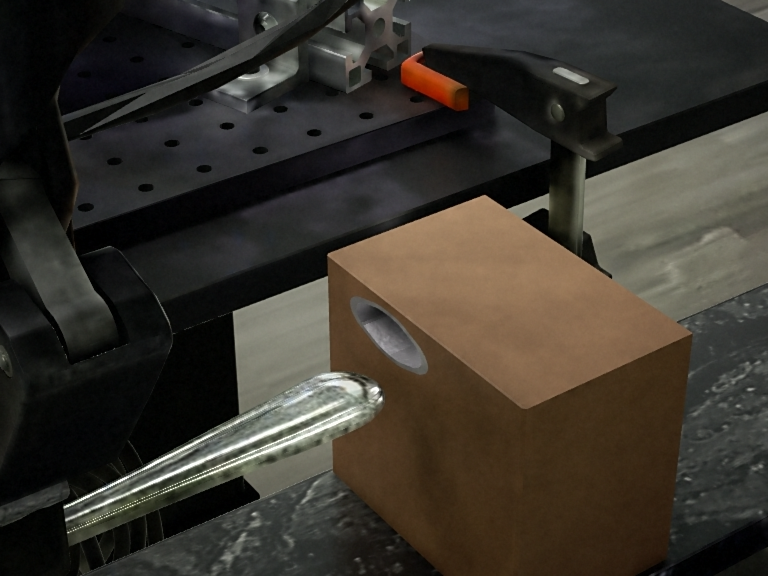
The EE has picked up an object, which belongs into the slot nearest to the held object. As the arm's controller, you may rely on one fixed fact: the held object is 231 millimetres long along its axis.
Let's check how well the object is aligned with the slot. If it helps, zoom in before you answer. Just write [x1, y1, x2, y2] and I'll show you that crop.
[10, 126, 460, 576]
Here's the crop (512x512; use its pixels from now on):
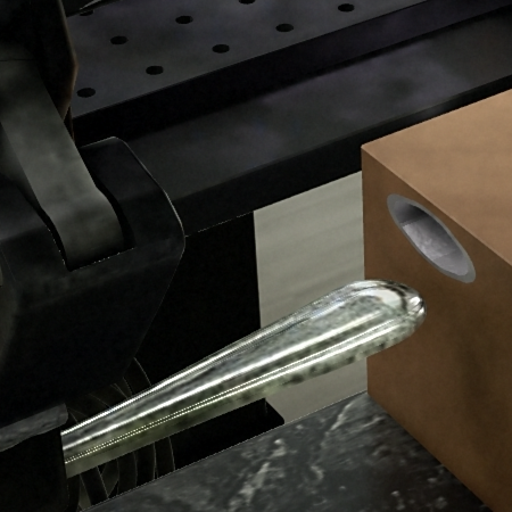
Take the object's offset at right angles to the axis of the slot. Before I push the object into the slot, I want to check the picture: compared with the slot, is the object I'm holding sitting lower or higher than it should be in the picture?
lower
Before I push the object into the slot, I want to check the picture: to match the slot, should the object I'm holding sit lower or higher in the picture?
higher
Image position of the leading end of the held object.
x=416, y=294
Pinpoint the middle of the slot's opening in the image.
x=430, y=237
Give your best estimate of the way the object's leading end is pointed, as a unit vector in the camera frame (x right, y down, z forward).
[0.82, -0.34, 0.47]
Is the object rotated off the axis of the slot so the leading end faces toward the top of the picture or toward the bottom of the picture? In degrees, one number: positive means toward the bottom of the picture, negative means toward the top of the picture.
-1
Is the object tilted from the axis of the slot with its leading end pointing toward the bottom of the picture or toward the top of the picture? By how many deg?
1 deg up
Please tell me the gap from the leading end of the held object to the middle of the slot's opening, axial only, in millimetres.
9
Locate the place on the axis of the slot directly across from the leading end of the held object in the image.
x=397, y=251
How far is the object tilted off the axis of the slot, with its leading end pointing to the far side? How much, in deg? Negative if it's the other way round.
-1
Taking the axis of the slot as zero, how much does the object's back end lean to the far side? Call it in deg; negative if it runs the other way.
1
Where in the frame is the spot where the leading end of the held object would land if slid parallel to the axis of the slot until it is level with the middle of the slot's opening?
x=448, y=280
